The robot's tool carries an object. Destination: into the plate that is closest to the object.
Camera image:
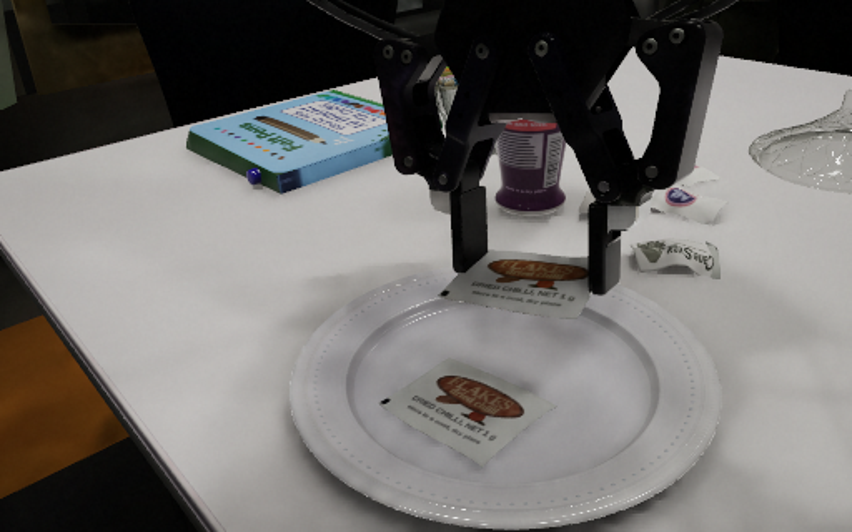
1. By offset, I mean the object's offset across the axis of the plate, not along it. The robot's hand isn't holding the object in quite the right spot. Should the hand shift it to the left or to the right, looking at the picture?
It should shift it to the left.

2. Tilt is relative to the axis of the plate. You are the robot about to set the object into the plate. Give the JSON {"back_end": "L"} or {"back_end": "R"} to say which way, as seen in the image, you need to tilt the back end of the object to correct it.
{"back_end": "R"}

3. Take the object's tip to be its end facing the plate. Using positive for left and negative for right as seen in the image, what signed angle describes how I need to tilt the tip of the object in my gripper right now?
8°

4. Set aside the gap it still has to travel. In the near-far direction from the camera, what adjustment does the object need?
Move it nearer the camera.

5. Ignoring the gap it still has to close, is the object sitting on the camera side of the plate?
No
